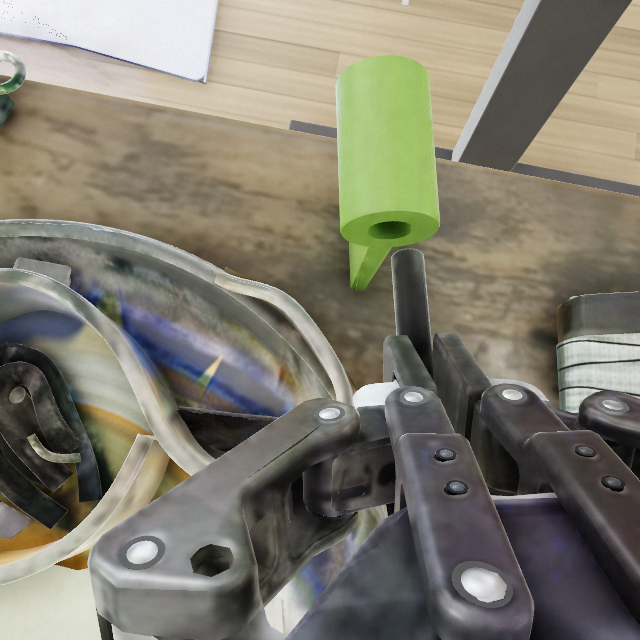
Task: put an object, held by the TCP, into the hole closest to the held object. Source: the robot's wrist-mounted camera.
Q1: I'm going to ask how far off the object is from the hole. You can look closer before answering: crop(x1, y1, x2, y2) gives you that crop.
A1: crop(320, 130, 550, 360)
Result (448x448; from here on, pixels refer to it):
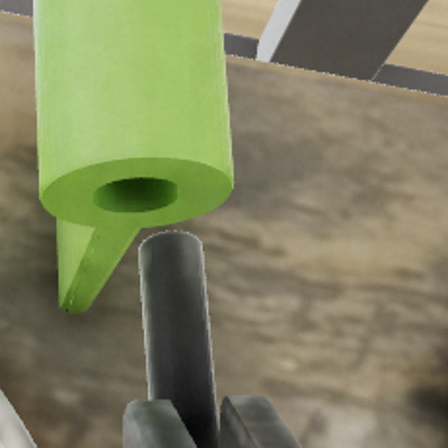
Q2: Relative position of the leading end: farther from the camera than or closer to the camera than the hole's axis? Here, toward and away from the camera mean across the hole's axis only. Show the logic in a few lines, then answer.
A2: Leading end at (169, 239), hole at (136, 195)
Gap along the axis ≈ 8.8 mm
Pushed straight in, it lands at (166, 187)
Its miss has a component of 6.3 px closer to the camera
Scale that way ≈ 2.31 px/mm
Offset = 6.3 / 2.31 = 2.7 mm
Answer: Closer
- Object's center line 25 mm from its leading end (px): (181, 392)
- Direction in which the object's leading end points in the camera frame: [-0.04, -0.97, 0.26]
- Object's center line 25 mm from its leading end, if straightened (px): (178, 394)
